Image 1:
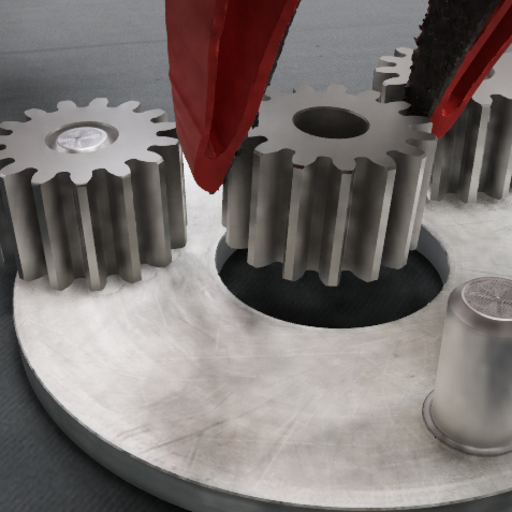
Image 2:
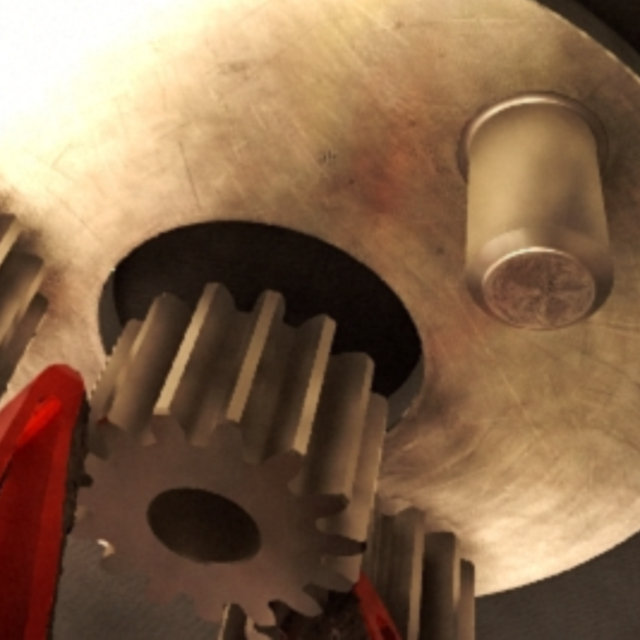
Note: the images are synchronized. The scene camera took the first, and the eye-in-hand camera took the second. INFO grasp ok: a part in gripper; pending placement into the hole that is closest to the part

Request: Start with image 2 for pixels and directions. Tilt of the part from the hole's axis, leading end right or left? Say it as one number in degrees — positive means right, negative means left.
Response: 2
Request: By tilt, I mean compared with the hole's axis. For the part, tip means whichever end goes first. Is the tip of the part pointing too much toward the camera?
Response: No
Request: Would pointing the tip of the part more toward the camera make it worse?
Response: No
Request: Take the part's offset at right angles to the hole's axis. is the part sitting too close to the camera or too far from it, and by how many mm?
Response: too far from the camera, 3.2 mm
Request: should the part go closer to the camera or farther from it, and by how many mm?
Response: closer to the camera, 3.2 mm
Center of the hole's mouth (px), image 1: (330, 255)
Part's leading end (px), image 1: (318, 230)
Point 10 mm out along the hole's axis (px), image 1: (332, 216)
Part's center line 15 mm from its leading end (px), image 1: (325, 169)
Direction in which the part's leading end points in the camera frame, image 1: [-0.04, 0.83, 0.55]
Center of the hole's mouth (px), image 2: (255, 351)
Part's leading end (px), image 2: (247, 391)
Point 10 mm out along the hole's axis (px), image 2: (243, 399)
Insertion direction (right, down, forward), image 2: [0.22, -0.60, 0.77]
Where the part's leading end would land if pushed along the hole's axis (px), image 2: (254, 365)
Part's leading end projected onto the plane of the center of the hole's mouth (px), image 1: (317, 251)
